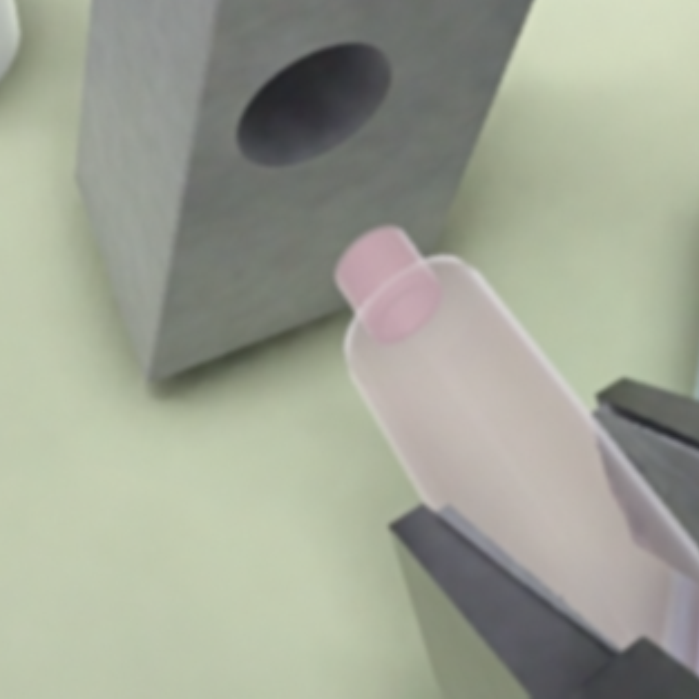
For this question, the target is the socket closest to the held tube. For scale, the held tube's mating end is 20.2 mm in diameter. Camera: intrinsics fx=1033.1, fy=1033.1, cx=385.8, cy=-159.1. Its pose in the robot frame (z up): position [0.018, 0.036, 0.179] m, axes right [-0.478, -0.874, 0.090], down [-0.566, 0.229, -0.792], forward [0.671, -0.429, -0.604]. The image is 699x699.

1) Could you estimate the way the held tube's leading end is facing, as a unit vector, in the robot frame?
[0.99, 0.03, -0.15]
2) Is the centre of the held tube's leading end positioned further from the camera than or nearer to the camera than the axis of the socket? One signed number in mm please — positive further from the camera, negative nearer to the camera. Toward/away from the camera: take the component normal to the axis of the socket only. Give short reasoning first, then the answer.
Leading end at (370, 257), socket at (316, 106)
Gap along the axis ≈ 17.3 mm
Pushed straight in, it lands at (314, 157)
Its miss has a component of 42.5 px further from the camera
Scale that way ≈ 3.78 px/mm
Offset = 42.5 / 3.78 = 11.2 mm
=> 11.2
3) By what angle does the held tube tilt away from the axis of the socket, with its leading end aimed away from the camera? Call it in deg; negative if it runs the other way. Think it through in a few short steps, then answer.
If it were straight, the held tube would be seen about 65° from end-on
It's seen about 58° from end-on
Its back end leans 65 - 58 = 7° nearer to the camera, so its leading end points further from the camera
=> 7
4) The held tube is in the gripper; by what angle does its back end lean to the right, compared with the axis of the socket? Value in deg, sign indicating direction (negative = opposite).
5
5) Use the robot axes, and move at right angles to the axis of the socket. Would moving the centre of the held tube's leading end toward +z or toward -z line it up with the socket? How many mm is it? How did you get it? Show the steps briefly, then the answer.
Move to the right ≈ 3.8 mm, along [0.00, -0.94, 0.34]
Move further from the camera ≈ -11.2 mm, along [0.00, -0.34, -0.94]
z: 3.8 × 0.34 + -11.2 × -0.94 = 11.8 mm
=> +z, 11.8 mm
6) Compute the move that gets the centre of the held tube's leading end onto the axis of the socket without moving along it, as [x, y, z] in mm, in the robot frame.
[0.0, 0.3, 11.9]
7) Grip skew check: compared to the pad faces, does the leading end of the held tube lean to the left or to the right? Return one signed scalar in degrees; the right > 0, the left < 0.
0
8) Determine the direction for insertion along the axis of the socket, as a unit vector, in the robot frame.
[1.00, 0.00, 0.00]
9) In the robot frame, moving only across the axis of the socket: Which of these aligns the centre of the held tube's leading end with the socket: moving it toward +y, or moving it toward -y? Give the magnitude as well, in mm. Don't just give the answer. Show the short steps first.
Move to the right ≈ 3.8 mm, along [0.00, -0.94, 0.34]
Move further from the camera ≈ -11.2 mm, along [0.00, -0.34, -0.94]
y: 3.8 × -0.94 + -11.2 × -0.34 = 0.2 mm
=> +y, 0.2 mm
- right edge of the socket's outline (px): (389, 61)
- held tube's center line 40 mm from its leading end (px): (561, 536)
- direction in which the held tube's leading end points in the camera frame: [-0.51, -0.44, 0.74]
